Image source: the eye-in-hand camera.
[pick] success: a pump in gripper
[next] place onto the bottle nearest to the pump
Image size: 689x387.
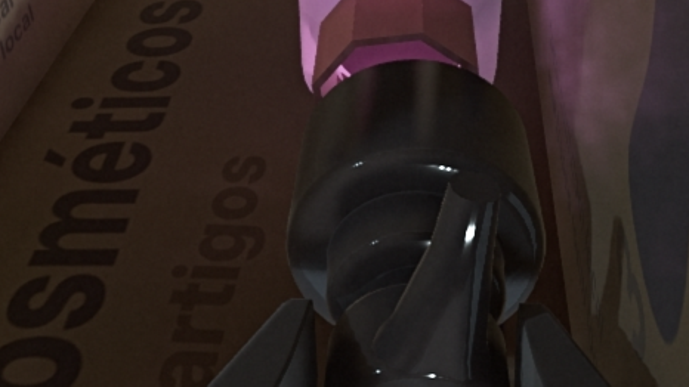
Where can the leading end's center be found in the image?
(414,155)
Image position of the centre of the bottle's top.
(398,105)
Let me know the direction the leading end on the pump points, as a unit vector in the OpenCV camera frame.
[0.01, -0.43, 0.90]
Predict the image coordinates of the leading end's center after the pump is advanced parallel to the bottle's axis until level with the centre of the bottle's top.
(413,107)
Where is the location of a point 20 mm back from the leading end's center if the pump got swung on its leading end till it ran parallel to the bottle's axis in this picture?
(416,253)
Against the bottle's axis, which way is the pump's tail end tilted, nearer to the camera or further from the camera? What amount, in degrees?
nearer, 4°
